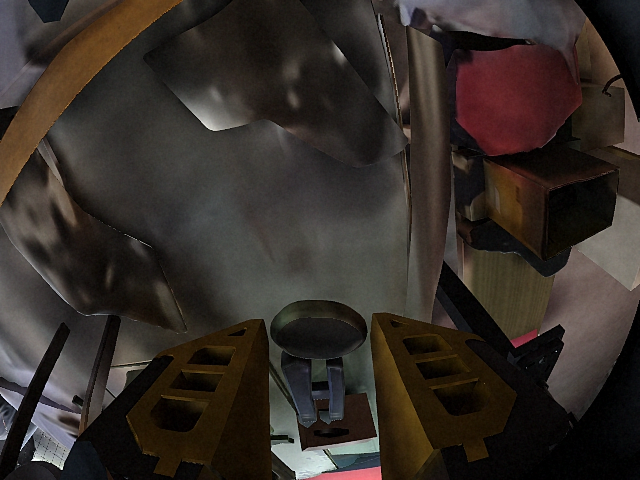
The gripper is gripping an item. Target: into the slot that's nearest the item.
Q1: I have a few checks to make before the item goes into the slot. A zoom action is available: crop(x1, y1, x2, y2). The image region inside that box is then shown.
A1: crop(260, 330, 410, 480)
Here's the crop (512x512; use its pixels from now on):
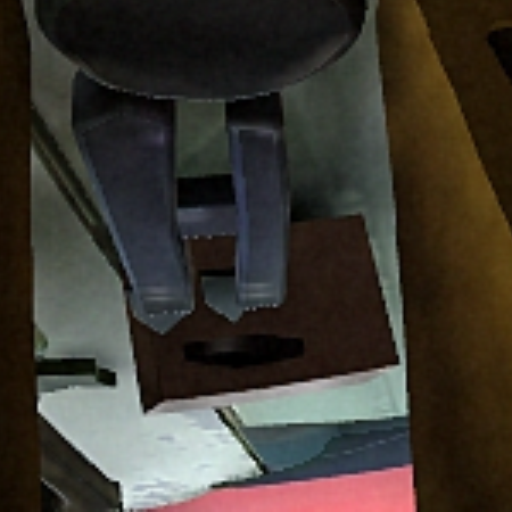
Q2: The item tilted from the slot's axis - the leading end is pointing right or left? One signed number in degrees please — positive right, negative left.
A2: +15
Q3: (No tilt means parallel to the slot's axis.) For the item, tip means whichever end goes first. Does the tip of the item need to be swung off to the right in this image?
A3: No.
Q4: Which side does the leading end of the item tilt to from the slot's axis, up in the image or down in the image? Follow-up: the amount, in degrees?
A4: down, 1 deg
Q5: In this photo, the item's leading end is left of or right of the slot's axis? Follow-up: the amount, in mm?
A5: left, 15.9 mm
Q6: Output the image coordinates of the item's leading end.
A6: [198, 326]
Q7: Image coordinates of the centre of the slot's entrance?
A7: [245, 351]
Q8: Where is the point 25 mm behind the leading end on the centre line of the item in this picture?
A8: [192, 292]
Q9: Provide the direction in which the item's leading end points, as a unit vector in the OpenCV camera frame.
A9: [0.04, 0.76, 0.64]
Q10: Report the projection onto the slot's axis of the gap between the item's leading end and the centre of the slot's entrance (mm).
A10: 23.7 mm
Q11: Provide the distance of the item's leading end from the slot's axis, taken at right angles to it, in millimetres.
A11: 15.9 mm
